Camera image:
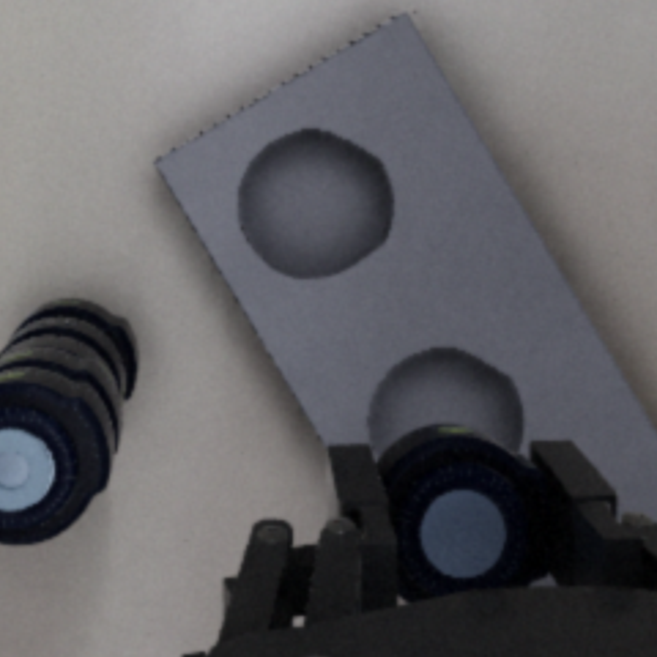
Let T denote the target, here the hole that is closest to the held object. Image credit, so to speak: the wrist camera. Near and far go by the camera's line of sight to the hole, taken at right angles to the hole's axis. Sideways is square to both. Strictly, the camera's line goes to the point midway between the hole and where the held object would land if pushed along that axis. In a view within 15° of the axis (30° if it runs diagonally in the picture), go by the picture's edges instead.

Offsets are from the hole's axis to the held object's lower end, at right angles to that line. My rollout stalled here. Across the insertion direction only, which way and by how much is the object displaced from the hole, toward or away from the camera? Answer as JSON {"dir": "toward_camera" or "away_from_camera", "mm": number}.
{"dir": "toward_camera", "mm": 11.7}

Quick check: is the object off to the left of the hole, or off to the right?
It's off to the left.

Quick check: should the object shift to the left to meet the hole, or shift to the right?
It should shift to the right.
